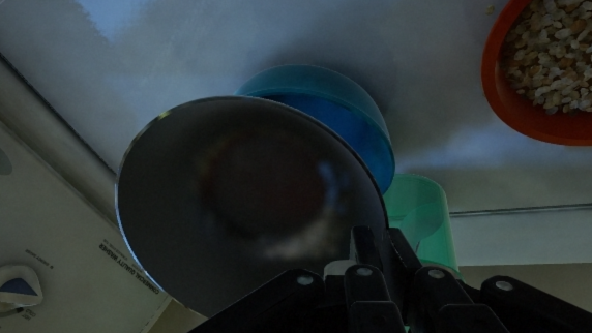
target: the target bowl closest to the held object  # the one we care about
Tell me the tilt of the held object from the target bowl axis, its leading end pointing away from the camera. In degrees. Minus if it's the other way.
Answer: 25

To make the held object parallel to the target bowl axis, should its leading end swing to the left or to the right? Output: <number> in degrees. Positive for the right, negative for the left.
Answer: -4

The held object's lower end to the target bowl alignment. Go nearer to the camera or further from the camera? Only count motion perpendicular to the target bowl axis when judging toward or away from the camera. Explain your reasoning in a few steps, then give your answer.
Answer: Leading end at (269, 184), target bowl at (301, 165)
Gap along the axis ≈ 26.0 mm
Pushed straight in, it lands at (277, 150)
Its miss has a component of 9.8 px nearer to the camera
Scale that way ≈ 1.14 px/mm
Offset = 9.8 / 1.14 = 8.6 mm
=> Further

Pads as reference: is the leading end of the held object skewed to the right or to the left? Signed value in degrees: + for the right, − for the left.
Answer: 7
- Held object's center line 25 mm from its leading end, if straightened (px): (259, 222)
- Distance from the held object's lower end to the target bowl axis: 17.6 mm
